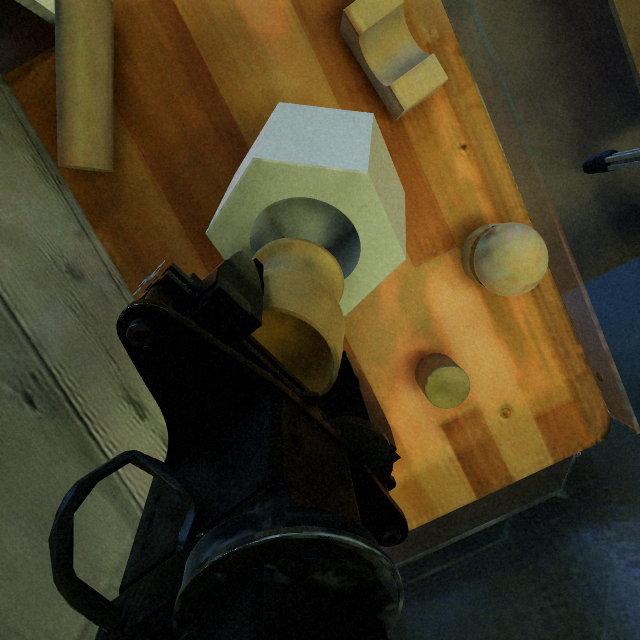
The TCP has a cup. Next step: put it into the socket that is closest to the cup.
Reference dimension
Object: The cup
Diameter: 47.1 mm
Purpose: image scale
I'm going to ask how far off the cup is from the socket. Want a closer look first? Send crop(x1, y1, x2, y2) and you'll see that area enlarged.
crop(110, 140, 400, 430)
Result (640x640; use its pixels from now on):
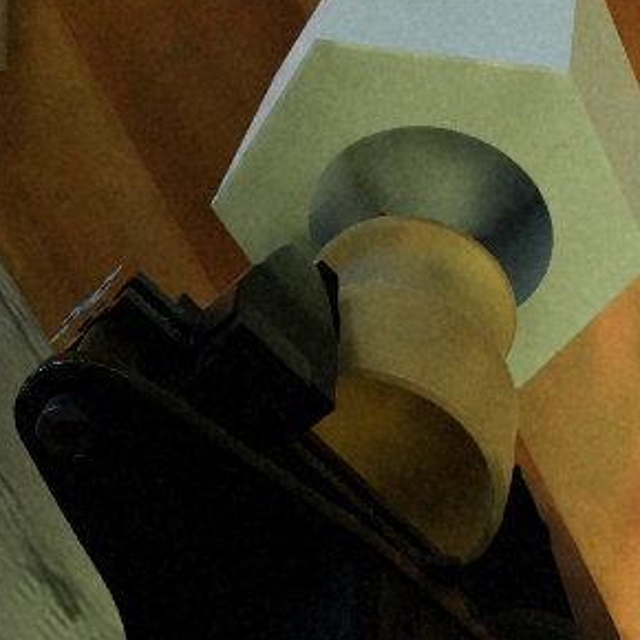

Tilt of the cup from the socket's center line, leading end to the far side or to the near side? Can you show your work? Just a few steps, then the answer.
If it were straight, the cup would be seen about 41° from end-on
It's seen about 31° from end-on
Its rear end leans 41 - 31 = 10° to the near side, so its leading end points to the far side
=> Far side

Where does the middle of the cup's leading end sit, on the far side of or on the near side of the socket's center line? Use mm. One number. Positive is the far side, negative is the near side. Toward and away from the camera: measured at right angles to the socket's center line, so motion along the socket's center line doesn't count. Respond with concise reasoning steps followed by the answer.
Leading end at [409, 312], socket at [430, 236]
Gap along the axis ≈ 10.6 mm
Pushed straight in, it lands at [417, 279]
Its miss has a component of 45.3 px to the far side
Scale that way ≈ 3.93 px/mm
Offset = 45.3 / 3.93 = 11.5 mm
=> 11.5

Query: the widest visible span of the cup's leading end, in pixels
215 px

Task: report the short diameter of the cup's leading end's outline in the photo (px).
183 px

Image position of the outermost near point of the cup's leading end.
[432, 217]

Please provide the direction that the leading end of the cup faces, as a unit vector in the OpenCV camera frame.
[0.10, -0.56, 0.82]
